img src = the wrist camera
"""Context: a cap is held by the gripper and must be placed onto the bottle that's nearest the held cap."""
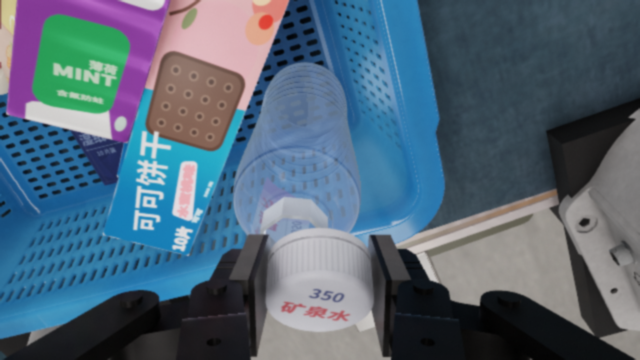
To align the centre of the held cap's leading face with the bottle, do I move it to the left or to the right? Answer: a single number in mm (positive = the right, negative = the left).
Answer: -9.3

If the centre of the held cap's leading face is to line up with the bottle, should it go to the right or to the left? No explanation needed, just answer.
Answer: Left

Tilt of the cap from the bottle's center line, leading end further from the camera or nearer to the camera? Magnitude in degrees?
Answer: 17° nearer

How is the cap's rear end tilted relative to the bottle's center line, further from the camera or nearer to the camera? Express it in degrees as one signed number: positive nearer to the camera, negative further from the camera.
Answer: -17

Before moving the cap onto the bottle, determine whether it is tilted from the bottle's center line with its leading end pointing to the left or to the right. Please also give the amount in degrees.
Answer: 1° left

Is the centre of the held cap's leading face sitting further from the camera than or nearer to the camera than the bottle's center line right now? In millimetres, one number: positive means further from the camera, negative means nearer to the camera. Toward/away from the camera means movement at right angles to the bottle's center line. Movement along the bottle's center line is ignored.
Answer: -11.4

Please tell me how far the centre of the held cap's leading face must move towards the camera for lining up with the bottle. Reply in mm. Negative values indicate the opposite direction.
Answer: -11.4

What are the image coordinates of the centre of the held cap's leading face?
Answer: (319, 260)

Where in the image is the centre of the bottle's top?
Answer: (293, 244)

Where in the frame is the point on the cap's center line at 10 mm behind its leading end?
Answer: (319, 286)

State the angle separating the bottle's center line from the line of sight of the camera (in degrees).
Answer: 35

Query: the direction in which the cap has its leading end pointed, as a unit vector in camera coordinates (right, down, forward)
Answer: [-0.01, -0.70, 0.72]

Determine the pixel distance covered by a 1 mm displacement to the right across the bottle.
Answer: 2.6

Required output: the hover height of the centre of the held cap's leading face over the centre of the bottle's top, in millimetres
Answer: 24.2

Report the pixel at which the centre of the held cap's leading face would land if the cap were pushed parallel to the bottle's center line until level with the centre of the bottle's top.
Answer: (319, 219)
